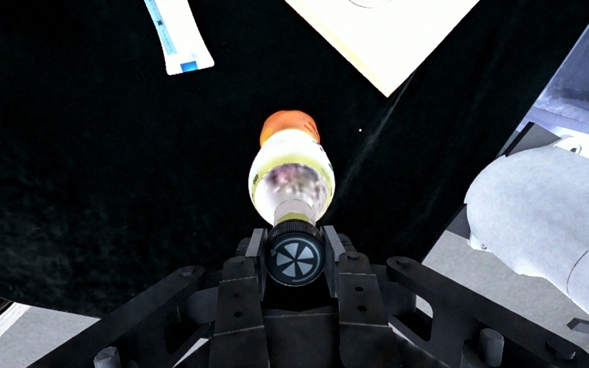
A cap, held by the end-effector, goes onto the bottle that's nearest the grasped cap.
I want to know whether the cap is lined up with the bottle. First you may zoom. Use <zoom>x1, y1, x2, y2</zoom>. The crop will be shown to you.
<zoom>230, 170, 350, 290</zoom>
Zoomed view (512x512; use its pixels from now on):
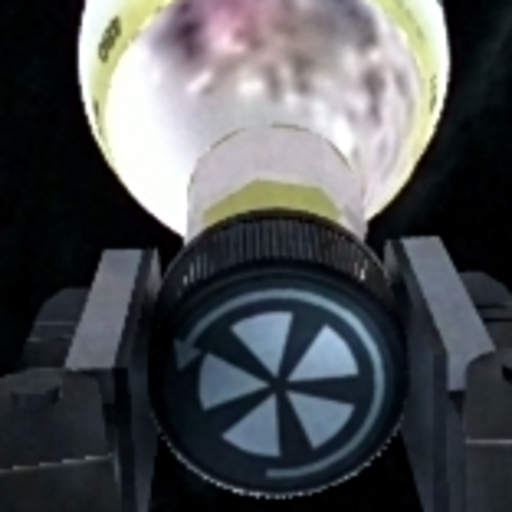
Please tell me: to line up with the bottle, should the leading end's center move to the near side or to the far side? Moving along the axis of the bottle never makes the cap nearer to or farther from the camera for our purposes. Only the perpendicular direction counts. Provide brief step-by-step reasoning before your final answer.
Leading end at (275, 320), bottle at (274, 247)
Gap along the axis ≈ 11.7 mm
Pushed straight on, it lands at (272, 267)
Its miss has a component of 19.3 px to the far side
Scale that way ≈ 5.94 px/mm
Offset = 19.3 / 5.94 = 3.2 mm
=> Near side
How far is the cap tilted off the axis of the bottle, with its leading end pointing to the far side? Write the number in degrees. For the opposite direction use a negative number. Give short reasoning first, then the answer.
If it were straight, the cap would be seen about 39° from end-on
It's seen about 27° from end-on
Its tail end leans 39 - 27 = 12° to the near side, so its leading end points to the far side
=> 12
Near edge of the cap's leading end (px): (269, 207)
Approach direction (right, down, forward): [-0.03, -0.44, 0.90]
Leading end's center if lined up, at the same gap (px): (277, 300)
